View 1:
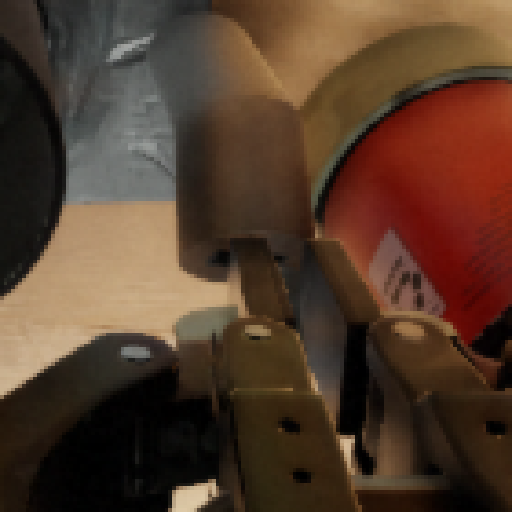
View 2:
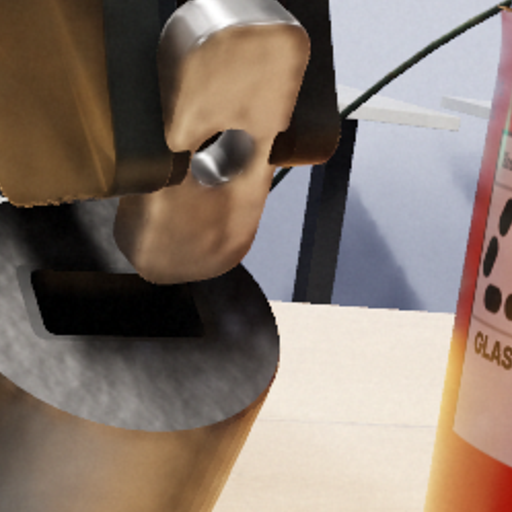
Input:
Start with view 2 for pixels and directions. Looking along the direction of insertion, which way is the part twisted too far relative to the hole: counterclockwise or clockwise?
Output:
counterclockwise

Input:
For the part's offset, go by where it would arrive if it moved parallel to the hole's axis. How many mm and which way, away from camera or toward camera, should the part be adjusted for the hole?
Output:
4.4 mm toward the camera.

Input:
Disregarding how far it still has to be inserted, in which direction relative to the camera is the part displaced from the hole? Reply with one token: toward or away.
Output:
away

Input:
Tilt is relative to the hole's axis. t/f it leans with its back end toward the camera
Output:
false

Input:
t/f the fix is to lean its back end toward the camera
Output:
true

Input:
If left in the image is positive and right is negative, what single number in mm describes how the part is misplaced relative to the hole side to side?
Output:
-3.3 mm

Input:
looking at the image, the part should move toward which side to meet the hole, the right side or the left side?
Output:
the left side

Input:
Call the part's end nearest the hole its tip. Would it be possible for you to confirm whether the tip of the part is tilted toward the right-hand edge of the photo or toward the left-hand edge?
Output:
It is tilted toward the right-hand edge.

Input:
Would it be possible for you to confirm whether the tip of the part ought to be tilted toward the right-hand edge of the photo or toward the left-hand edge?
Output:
It ought to be tilted toward the left-hand edge.
